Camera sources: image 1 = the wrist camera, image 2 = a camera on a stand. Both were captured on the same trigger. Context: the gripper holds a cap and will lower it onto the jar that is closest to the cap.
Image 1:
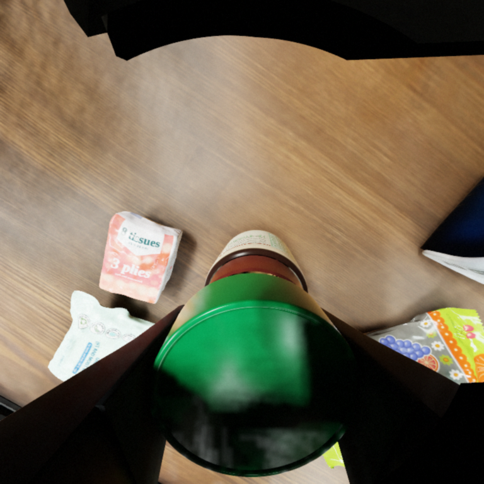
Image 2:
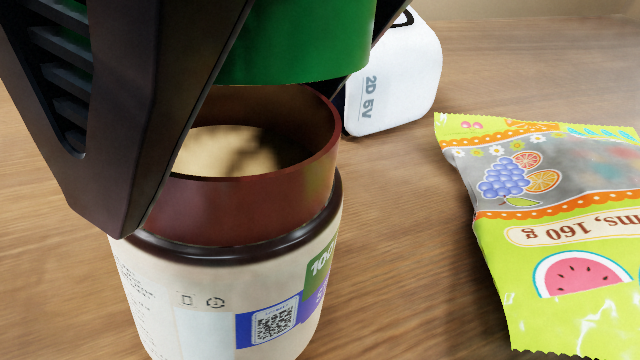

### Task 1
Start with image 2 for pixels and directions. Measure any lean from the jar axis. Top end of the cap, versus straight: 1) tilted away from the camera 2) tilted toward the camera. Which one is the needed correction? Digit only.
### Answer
2

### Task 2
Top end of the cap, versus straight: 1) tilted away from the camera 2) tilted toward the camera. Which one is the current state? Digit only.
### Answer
1

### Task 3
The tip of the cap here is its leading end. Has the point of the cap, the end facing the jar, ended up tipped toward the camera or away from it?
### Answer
Toward the camera
